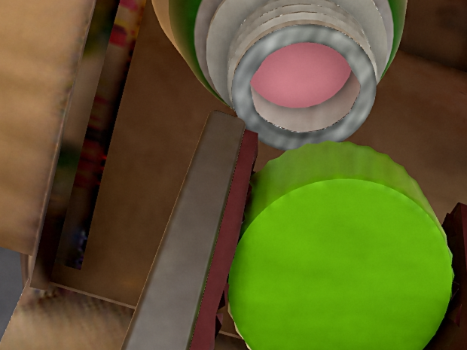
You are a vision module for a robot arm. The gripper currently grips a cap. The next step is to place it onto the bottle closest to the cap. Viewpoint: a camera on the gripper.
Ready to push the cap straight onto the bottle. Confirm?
No. Tilt the cap's rear end 18° farther from the camera, pivoting on its leading end. Move the cap 11 mm closer to the camera. Then guide it straight on.
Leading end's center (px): x=331, y=241
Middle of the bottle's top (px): x=304, y=91
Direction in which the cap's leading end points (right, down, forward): [-0.09, -0.25, 0.96]
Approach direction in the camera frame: [-0.12, -0.53, 0.84]
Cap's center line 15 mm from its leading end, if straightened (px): x=343, y=311
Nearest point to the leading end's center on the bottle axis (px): x=321, y=182
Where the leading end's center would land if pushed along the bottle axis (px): x=313, y=144
